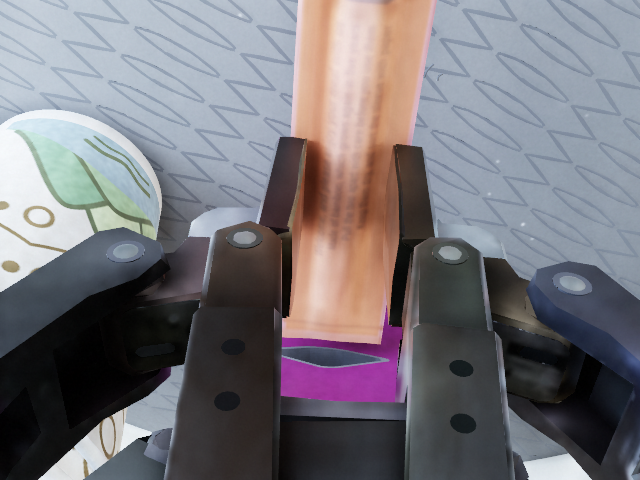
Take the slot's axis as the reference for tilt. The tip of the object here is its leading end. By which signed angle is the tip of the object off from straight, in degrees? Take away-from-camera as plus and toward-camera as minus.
-2°
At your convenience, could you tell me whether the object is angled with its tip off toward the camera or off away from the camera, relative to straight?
Toward
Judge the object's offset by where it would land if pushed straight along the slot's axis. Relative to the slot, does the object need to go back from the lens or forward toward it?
Back from the lens, 2 mm.
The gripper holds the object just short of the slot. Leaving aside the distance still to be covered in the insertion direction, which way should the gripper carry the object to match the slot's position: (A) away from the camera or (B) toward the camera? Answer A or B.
A
